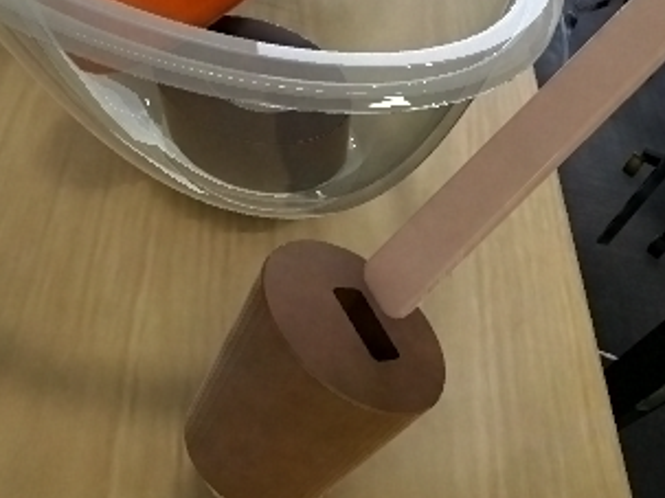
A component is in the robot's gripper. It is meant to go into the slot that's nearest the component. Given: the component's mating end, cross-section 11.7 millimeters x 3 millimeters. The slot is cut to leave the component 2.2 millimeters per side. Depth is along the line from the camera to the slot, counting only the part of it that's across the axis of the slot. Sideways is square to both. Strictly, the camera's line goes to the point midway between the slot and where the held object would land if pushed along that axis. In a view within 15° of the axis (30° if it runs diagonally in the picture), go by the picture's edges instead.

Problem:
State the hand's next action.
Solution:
Swing the component's back end 6° left and 8° closer to the camera, pivoting on its leading end. Shift the component 2.6 mm closer to the camera. Then push it straight in.
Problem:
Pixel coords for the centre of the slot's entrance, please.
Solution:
(366, 323)
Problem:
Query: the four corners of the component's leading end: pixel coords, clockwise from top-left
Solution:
(357, 272), (367, 274), (396, 323), (388, 322)
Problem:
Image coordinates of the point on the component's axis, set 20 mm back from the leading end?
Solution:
(462, 213)
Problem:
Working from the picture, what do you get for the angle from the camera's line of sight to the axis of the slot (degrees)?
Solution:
56
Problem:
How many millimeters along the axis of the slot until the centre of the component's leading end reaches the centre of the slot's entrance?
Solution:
3.8 mm
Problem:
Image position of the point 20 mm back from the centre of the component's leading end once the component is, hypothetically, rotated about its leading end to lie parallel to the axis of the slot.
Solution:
(450, 206)
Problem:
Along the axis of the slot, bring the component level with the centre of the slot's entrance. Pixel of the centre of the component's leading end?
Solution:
(366, 312)
